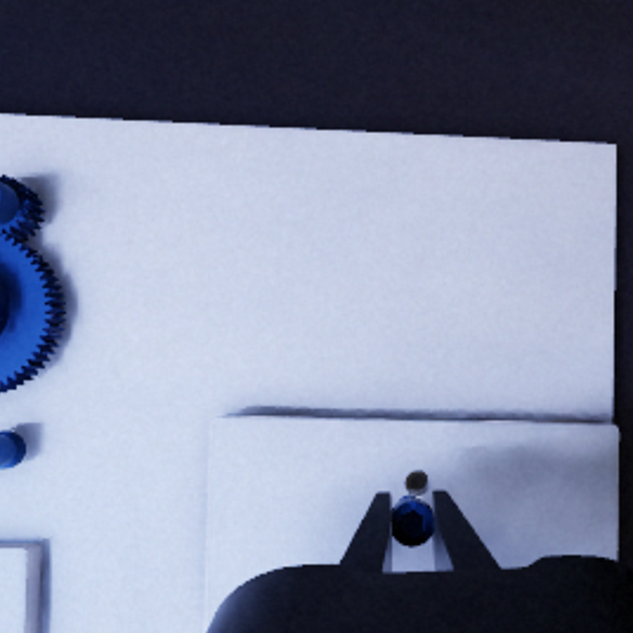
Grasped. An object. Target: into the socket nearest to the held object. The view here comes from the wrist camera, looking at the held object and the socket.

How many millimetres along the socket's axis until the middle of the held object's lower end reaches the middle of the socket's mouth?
Hard to tell from nearly end-on: probably 10 to 33 mm. A look from the side would help.
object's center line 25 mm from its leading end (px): [412, 522]
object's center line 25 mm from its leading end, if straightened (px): [411, 521]

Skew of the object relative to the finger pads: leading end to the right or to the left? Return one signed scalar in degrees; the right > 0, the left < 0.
0

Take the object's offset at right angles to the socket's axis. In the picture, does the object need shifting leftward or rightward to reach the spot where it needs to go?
It needs shifting rightward.
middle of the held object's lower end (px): [409, 507]
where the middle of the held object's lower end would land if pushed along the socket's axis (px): [407, 495]

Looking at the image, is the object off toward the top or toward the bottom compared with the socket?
It's off toward the bottom of the image.

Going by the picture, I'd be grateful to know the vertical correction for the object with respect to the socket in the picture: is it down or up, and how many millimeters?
Up, 4.5 mm
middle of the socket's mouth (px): [417, 483]
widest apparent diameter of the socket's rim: 25 px
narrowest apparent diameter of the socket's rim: 24 px

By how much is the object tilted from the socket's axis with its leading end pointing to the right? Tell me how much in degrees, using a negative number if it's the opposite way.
-1

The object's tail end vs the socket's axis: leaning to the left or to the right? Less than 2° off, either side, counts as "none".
none
